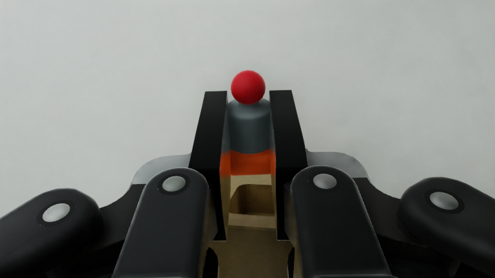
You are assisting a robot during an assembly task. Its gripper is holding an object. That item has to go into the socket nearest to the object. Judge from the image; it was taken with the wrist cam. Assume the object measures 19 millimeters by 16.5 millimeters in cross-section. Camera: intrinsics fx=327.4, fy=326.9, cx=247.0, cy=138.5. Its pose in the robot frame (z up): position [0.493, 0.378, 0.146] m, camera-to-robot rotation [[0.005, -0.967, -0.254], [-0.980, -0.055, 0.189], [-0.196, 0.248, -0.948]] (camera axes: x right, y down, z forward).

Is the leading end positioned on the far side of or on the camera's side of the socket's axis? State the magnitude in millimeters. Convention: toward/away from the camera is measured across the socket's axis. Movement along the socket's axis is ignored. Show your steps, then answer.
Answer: Leading end at (250, 160), socket at (262, 198)
Gap along the axis ≈ 15.1 mm
Pushed straight in, it lands at (252, 202)
Its miss has a component of 3.7 px towards the camera
Scale that way ≈ 1.25 px/mm
Offset = 3.7 / 1.25 = 3.0 mm
=> 3.0 mm to the camera's side

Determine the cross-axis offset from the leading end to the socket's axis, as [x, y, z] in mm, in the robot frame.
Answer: [0.1, -3.1, -3.6]

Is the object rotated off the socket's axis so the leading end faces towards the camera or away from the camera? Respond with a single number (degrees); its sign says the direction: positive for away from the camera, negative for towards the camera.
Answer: 19

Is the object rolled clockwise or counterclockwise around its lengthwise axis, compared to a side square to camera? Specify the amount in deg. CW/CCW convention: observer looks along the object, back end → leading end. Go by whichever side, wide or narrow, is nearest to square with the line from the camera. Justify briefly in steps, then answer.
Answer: Across its leading end, its midline runs from (227, 161) to (274, 159)
Square to the camera, that would run from (227, 161) to (274, 159)
So it's rolled about 0°
=> 0°

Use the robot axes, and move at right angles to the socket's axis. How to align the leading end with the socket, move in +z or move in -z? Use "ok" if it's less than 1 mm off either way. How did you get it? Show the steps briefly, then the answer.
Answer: Move right ≈ 3.7 mm, along [0.04, -0.98, -0.18]
Move away from the camera ≈ 3.0 mm, along [-0.01, 0.18, -0.98]
z: 3.7 × -0.18 + 3.0 × -0.98 = -3.6 mm
=> -z

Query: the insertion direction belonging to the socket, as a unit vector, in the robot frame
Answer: [-1.00, -0.04, 0.00]

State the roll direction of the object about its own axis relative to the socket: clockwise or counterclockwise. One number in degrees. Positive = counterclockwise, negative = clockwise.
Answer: 12

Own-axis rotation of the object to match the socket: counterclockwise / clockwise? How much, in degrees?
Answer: 12° clockwise

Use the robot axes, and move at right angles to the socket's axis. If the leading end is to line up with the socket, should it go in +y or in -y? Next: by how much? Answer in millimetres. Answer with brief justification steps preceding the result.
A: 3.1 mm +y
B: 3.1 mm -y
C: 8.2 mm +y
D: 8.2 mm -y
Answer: Move right ≈ 3.7 mm, along [0.04, -0.98, -0.18]
Move away from the camera ≈ 3.0 mm, along [-0.01, 0.18, -0.98]
y: 3.7 × -0.98 + 3.0 × 0.18 = -3.1 mm
=> B

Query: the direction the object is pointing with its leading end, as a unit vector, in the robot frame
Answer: [-0.95, 0.02, -0.32]

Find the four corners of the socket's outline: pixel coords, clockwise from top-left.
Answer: (239, 183), (297, 186), (292, 217), (222, 212)

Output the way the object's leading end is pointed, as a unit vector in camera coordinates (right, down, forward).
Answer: [0.04, 0.83, 0.55]

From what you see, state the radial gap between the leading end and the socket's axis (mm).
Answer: 4.8
